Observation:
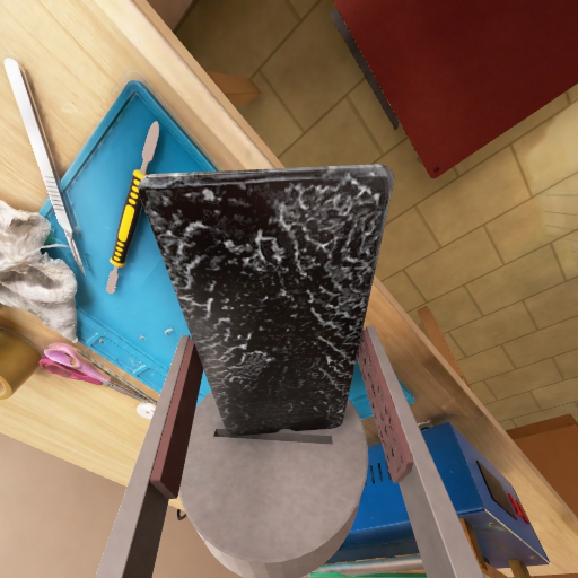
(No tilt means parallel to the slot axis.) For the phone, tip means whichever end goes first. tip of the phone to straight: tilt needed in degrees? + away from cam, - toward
-5.1°
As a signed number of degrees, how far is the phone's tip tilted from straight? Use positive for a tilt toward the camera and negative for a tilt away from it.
-5.1°
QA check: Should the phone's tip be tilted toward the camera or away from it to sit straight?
The tip should be tilted 5.1° toward the camera.
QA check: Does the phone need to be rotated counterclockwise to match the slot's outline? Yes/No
No
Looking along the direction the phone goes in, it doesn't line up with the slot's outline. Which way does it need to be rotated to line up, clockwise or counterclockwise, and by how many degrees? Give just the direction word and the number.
clockwise 8.3
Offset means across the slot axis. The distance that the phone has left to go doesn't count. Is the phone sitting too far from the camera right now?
Yes
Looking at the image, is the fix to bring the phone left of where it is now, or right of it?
The fix is to bring it left.
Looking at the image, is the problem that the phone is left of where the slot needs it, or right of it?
It's right of it.
